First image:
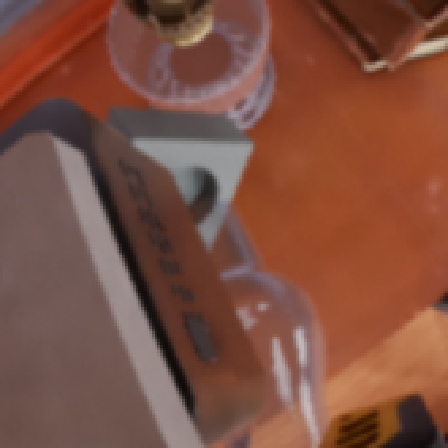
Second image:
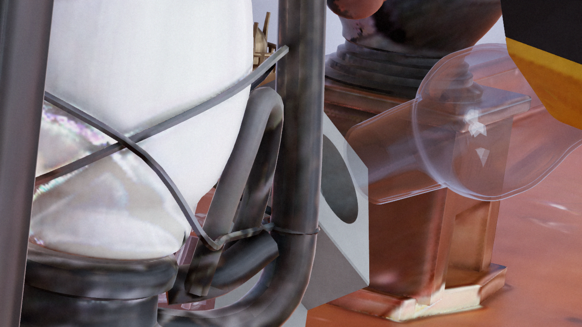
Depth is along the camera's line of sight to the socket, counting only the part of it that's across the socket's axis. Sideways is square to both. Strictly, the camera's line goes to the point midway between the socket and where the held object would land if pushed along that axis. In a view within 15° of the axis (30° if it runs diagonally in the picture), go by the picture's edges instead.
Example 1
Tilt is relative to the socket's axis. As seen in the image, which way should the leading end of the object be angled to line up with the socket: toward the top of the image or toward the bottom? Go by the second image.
bottom

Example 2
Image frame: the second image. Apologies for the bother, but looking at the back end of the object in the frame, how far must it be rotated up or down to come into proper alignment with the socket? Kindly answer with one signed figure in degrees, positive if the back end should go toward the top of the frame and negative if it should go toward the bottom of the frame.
+3°

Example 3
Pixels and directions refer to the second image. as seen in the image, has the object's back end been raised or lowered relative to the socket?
it's been lowered.

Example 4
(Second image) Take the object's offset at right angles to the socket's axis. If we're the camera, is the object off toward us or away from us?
away from us

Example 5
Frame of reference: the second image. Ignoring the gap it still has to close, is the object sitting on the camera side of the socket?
No

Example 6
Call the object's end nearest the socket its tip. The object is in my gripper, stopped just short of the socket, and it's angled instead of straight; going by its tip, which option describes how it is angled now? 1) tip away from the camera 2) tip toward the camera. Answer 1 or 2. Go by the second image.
1

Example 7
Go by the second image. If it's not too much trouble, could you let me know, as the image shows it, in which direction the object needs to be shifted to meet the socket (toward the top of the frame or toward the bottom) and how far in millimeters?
Toward the top of the frame, 0.6 mm

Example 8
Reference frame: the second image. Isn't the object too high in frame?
No

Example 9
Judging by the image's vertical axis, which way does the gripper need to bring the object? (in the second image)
Up
